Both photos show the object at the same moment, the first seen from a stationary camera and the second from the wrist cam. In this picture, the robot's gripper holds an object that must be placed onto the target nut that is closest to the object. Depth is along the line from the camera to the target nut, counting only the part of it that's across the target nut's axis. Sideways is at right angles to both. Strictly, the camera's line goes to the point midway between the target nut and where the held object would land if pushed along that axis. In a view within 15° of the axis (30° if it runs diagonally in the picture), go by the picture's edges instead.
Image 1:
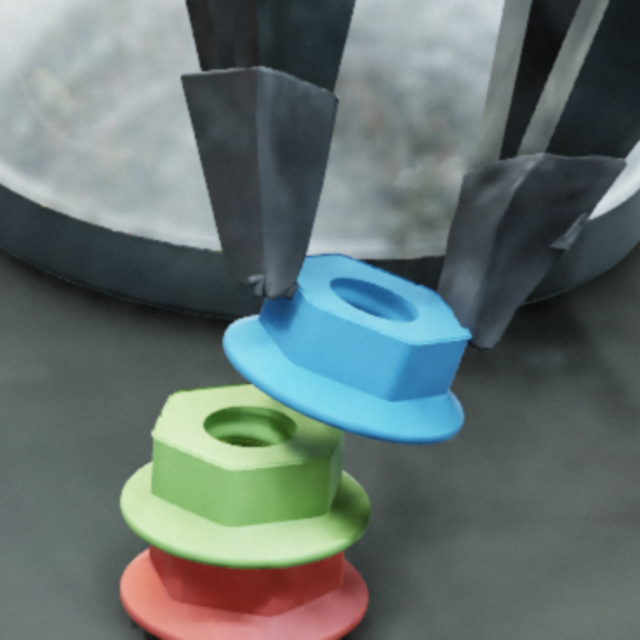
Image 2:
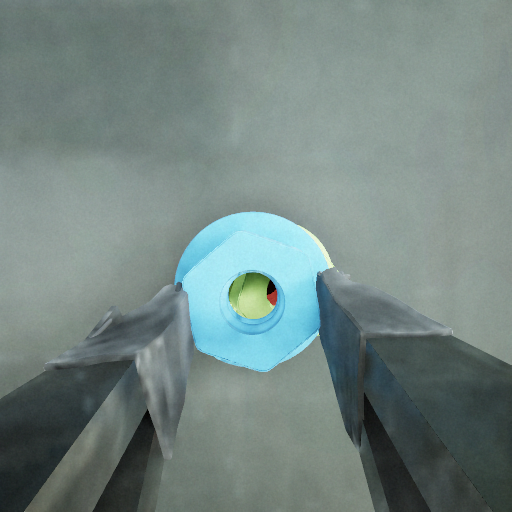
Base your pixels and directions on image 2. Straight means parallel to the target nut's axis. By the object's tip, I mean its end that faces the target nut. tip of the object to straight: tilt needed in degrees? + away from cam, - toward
-15°
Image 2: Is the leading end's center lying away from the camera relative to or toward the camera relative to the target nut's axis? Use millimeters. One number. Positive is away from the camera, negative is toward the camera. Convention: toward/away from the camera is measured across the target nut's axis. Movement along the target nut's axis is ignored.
-11.5
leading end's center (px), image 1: [341, 385]
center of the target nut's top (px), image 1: [249, 424]
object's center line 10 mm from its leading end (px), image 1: [366, 319]
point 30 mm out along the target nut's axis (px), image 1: [260, 219]
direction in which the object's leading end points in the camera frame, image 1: [-0.35, 0.89, 0.31]
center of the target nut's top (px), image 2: [292, 292]
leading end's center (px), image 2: [253, 290]
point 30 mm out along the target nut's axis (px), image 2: [353, 320]
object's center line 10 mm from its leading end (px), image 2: [252, 299]
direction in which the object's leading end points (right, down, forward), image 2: [0.01, -0.11, 0.99]
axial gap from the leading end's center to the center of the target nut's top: 6.6 mm
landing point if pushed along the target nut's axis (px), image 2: [245, 285]
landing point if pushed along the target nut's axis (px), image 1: [338, 429]
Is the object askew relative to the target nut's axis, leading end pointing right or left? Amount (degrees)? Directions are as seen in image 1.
left, 17 deg
